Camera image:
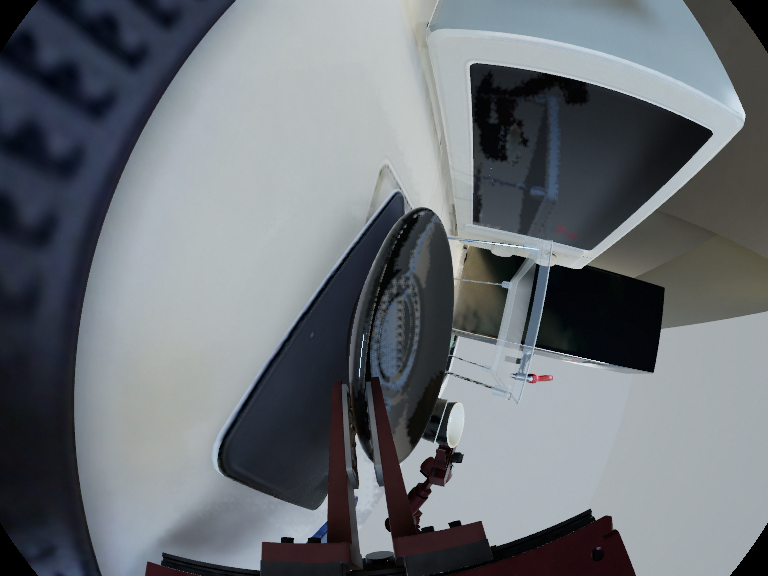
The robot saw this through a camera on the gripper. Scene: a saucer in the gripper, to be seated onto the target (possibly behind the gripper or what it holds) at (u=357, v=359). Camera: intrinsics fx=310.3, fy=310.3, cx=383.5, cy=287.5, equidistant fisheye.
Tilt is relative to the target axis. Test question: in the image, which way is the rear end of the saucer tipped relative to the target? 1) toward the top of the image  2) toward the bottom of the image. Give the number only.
1
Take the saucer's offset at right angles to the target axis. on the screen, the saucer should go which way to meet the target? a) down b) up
a
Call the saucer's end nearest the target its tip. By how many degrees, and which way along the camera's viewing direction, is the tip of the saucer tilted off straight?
9° away from the camera
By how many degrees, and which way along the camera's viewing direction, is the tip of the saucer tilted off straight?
9° away from the camera
